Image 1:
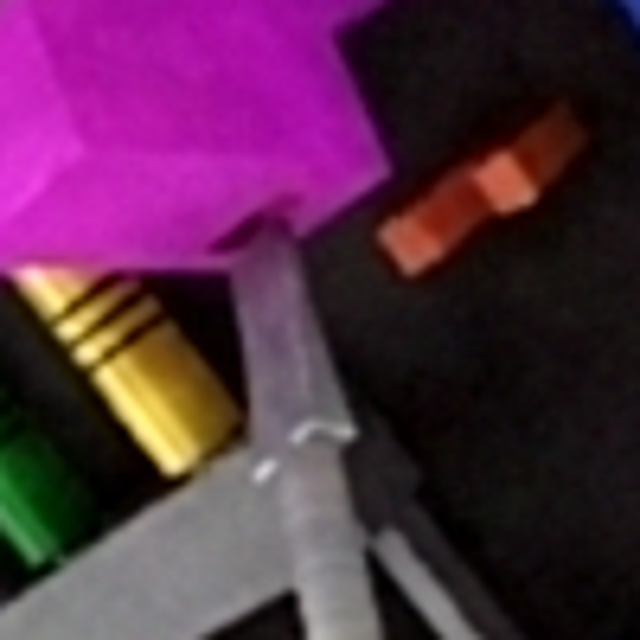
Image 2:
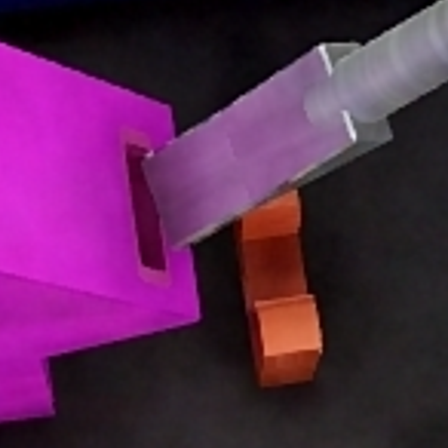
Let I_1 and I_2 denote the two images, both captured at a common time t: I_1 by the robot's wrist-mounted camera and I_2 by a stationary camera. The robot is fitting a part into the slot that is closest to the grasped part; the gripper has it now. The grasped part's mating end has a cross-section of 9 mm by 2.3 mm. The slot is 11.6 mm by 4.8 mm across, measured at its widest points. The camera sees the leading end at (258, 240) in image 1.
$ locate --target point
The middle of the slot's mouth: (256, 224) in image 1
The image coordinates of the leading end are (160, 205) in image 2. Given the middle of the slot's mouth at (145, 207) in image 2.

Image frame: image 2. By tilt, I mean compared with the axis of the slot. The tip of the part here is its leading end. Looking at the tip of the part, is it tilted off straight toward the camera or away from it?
Away
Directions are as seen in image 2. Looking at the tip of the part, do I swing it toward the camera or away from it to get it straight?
Toward
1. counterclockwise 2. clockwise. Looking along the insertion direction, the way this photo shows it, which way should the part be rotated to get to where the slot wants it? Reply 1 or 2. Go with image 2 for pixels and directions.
2
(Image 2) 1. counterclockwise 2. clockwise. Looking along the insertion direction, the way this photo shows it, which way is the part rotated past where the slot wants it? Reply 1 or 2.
1
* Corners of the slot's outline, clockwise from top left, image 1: (200, 252), (279, 193), (313, 196), (234, 253)
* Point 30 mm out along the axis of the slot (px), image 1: (366, 504)
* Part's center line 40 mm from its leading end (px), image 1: (335, 593)
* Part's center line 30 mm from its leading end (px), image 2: (390, 71)
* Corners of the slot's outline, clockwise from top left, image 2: (123, 140), (149, 149), (166, 272), (141, 265)
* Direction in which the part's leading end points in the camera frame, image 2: [-0.72, 0.35, 0.60]
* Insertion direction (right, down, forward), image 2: [-0.92, 0.21, 0.32]
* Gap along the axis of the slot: 0.16 cm
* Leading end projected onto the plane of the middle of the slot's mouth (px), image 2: (144, 209)
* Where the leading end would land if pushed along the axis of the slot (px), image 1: (252, 225)
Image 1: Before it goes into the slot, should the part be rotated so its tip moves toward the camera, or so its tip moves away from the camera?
It should be rotated so its tip moves toward the camera.
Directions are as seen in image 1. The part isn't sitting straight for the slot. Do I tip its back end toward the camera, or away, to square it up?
Away
